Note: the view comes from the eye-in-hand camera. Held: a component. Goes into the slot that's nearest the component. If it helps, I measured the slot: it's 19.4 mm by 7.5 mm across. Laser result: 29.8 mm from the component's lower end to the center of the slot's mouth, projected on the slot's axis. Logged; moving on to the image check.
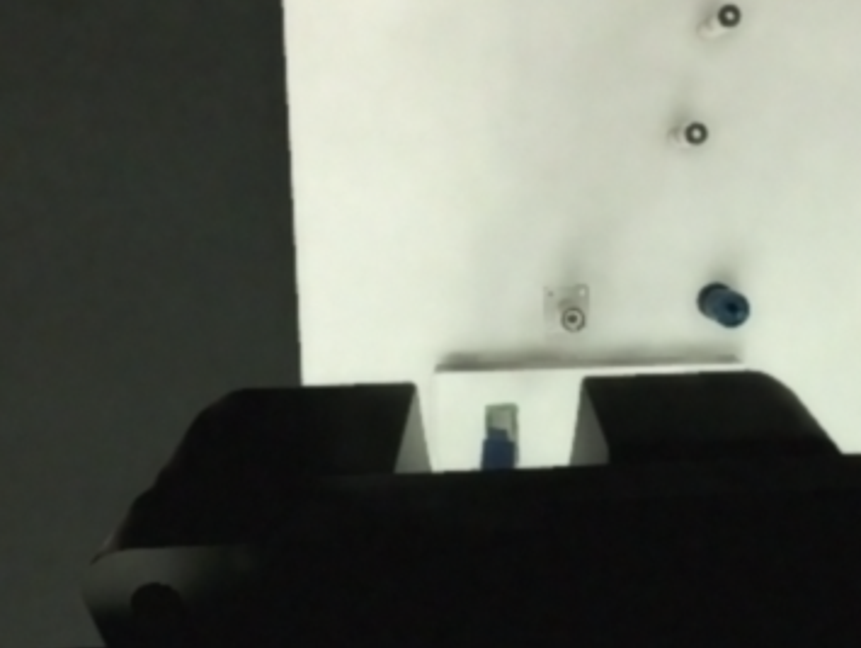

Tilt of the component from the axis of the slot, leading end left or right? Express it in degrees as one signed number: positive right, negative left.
0
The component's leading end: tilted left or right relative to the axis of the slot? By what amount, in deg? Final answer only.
0 degrees
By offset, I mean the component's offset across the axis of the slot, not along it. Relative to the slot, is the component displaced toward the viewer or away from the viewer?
Toward the viewer
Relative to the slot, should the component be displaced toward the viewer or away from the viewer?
Away from the viewer
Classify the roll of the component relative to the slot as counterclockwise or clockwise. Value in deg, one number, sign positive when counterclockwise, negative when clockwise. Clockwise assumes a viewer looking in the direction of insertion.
-8
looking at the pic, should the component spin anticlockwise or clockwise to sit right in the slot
anticlockwise
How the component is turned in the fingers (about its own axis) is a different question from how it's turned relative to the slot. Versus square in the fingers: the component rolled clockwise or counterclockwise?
clockwise
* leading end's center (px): (494, 456)
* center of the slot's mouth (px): (502, 435)
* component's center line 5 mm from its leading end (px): (494, 465)
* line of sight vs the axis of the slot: 28 degrees
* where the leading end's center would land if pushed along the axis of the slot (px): (492, 412)
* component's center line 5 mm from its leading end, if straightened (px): (494, 465)
